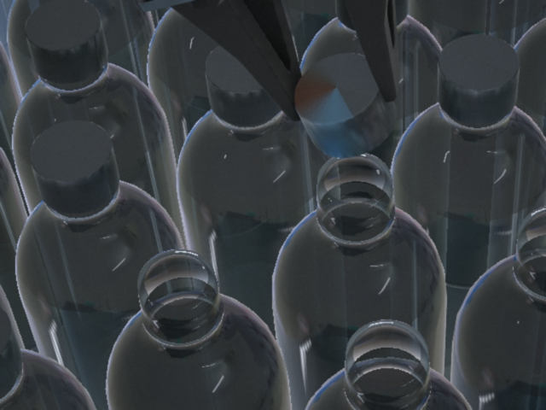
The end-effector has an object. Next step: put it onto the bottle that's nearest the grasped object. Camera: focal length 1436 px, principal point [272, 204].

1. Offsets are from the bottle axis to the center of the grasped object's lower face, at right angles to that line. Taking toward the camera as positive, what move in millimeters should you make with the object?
-2.4 mm

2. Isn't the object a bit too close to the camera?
Yes

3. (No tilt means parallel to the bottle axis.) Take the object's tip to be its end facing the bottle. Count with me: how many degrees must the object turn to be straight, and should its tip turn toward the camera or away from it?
3 degrees, toward the camera.

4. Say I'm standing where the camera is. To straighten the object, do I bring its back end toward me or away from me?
Away

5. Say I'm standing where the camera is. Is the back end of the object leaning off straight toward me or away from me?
Toward

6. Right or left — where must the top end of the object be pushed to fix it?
It must be pushed to the right.

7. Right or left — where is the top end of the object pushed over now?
It is pushed over to the left.
